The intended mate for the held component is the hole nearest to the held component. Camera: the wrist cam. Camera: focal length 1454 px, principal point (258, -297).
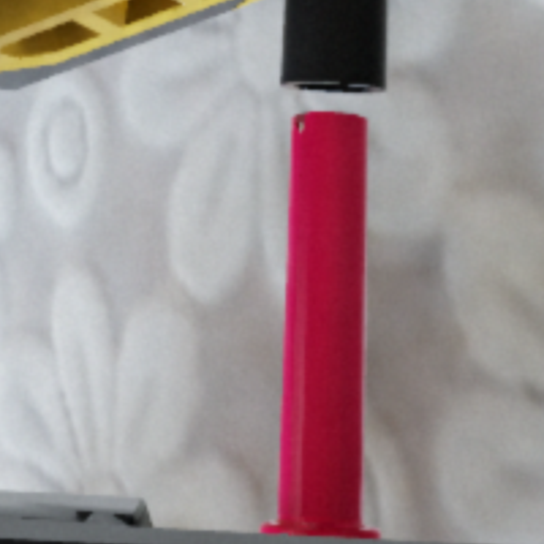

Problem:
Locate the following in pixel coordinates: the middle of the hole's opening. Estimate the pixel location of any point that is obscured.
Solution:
(333, 88)
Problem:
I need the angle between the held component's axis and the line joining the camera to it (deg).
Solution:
78.7
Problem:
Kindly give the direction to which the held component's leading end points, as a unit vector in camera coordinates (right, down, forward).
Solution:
[0.05, -0.89, 0.46]
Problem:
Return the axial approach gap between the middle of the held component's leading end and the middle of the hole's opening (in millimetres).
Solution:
3
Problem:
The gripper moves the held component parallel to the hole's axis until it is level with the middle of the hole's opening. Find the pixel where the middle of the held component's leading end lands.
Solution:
(331, 87)
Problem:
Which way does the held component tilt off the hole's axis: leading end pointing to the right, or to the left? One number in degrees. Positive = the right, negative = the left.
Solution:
-0.7
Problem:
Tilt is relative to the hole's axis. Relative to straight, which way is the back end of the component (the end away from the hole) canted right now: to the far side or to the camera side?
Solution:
Camera side
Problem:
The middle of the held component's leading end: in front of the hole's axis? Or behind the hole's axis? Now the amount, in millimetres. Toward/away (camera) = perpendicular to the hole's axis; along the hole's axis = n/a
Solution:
Can't tell exactly from this view: probably between 5 mm in front and 7 mm behind. A closer look or another angle would help.
